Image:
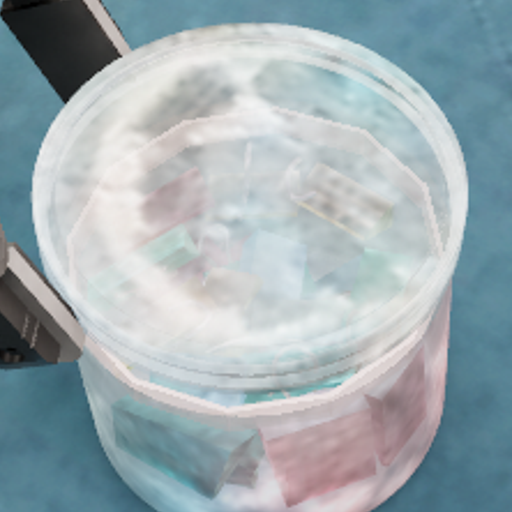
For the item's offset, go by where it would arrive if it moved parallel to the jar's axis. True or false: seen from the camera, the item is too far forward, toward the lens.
False

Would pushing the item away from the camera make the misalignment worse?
Yes

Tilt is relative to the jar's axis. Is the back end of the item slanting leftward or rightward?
It slants rightward.

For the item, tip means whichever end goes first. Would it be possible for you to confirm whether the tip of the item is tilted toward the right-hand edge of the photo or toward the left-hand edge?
It is tilted toward the left-hand edge.

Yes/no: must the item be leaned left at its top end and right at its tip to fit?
yes
